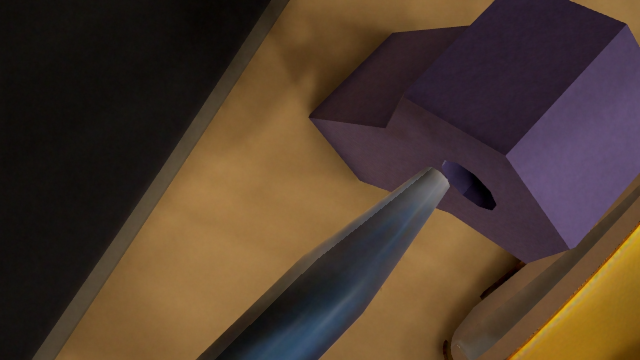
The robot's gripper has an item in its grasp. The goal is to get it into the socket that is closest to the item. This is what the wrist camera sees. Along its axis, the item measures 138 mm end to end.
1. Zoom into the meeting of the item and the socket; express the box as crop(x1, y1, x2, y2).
crop(210, 10, 560, 360)
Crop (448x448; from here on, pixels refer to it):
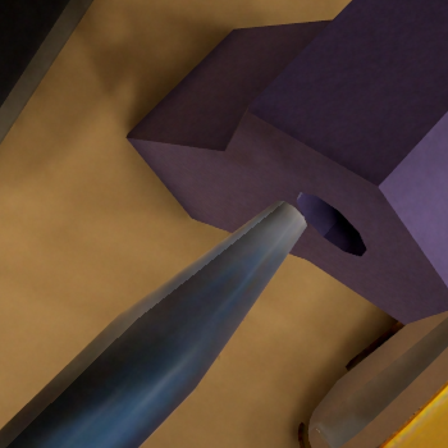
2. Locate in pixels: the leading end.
(290, 214)
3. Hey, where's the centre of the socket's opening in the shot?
(330, 224)
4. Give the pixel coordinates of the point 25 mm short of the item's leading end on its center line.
(117, 399)
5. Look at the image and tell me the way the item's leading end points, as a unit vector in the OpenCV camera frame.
[0.67, -0.67, 0.32]
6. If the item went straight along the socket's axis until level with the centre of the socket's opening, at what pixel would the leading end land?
(317, 186)
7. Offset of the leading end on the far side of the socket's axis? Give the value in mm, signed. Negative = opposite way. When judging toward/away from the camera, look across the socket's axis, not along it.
-5.8
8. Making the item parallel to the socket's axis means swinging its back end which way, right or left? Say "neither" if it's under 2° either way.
neither
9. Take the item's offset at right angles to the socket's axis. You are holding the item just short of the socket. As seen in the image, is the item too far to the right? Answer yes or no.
No
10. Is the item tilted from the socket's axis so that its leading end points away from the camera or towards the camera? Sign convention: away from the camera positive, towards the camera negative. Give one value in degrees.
+6.8
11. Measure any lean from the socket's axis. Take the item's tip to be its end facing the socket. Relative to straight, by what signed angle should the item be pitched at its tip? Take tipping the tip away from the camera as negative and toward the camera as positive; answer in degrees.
+6.8°
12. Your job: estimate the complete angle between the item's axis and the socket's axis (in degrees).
6.8°
